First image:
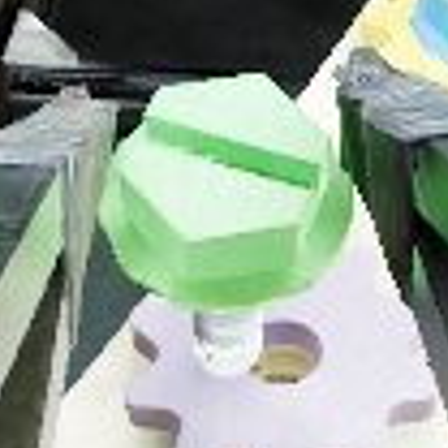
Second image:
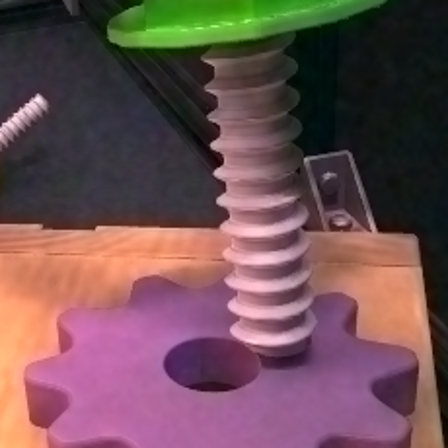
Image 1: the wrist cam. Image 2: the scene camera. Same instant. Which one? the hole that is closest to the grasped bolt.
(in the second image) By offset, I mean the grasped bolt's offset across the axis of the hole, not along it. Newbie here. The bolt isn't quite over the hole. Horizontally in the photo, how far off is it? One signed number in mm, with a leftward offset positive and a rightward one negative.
-8.1 mm
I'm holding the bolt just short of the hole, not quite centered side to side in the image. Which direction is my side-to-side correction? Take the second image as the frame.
Leftward.
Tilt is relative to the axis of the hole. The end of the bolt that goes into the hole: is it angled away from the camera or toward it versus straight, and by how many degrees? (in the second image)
Toward the camera, 7°
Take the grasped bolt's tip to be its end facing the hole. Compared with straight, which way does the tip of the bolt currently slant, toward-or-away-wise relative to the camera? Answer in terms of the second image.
Toward the camera
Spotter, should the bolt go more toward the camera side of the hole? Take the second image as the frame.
Yes
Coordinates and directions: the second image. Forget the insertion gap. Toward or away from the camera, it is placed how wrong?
Too far away from the camera
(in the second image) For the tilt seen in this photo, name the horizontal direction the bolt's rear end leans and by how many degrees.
Left, 5°
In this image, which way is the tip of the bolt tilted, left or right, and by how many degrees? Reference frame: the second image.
Right, 5 degrees
